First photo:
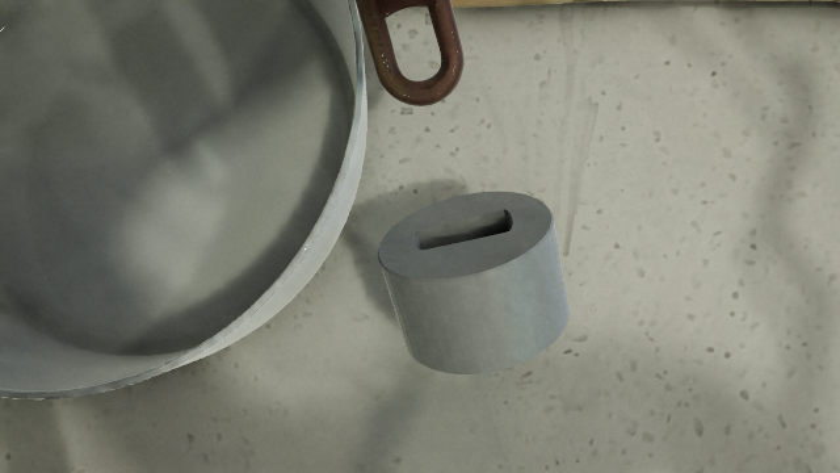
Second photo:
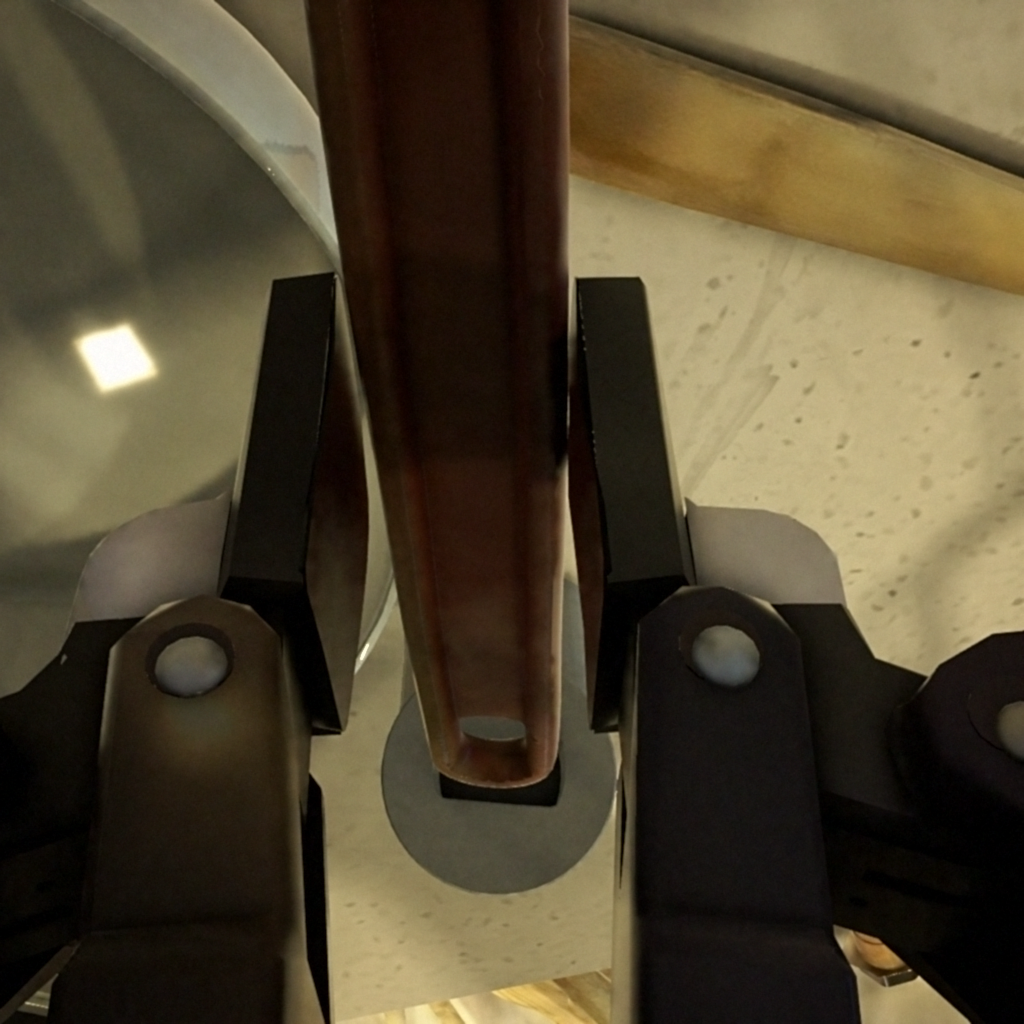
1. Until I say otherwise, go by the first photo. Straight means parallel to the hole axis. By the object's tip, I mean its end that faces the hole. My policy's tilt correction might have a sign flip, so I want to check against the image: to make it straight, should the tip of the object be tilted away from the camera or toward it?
The tip should be tilted away from the camera.
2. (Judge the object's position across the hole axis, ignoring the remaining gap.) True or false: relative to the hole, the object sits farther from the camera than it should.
False
